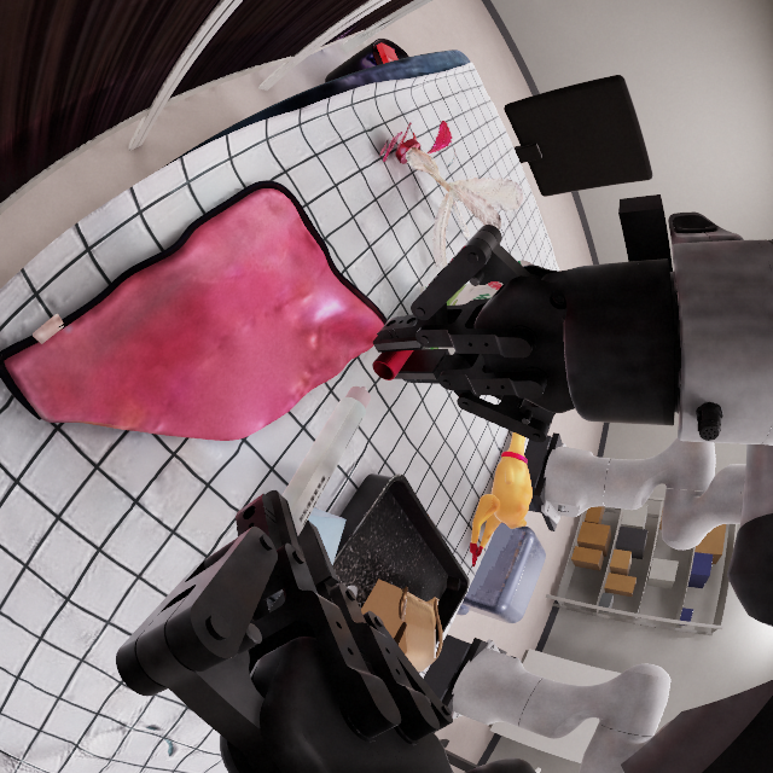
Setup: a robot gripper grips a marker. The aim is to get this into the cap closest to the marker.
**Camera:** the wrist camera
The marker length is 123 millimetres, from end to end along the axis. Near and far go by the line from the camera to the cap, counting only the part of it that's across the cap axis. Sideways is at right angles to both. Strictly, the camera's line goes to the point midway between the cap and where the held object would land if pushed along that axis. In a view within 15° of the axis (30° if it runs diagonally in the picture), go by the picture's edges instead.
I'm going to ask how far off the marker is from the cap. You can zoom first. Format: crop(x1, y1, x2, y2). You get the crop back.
crop(290, 330, 460, 500)
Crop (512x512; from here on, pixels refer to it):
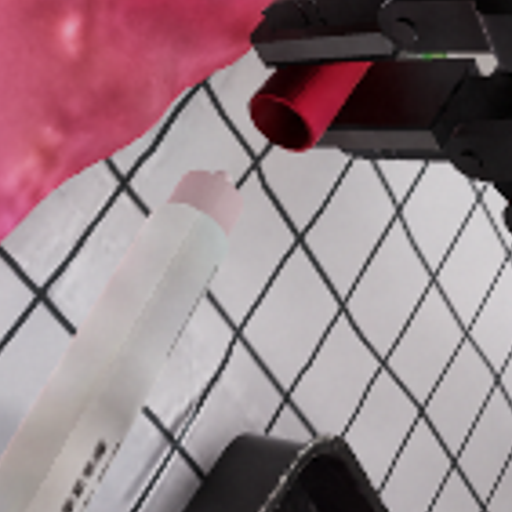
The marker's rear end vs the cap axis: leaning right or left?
right
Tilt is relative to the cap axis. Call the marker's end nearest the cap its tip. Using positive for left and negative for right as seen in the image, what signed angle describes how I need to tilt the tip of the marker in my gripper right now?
-6°
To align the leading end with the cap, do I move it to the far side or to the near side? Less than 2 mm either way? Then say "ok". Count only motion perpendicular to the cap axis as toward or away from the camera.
far side
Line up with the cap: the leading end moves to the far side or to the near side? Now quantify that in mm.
far side, 17 mm
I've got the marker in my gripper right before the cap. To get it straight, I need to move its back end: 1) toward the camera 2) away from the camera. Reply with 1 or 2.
2
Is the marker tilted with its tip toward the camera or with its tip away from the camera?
It's tilted 9° with its tip away from the camera.
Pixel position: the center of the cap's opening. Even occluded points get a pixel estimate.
(280, 124)
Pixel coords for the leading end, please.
(224, 172)
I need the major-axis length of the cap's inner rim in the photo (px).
67 px
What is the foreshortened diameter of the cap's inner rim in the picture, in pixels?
37 px
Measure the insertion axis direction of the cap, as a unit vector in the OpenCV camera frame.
[0.51, -0.68, 0.53]
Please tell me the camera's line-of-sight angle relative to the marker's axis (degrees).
51 deg
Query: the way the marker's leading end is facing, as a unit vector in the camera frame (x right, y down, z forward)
[0.36, -0.67, 0.65]
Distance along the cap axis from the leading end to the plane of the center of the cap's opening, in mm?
27 mm
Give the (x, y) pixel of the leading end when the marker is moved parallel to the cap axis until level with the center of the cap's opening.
(300, 77)
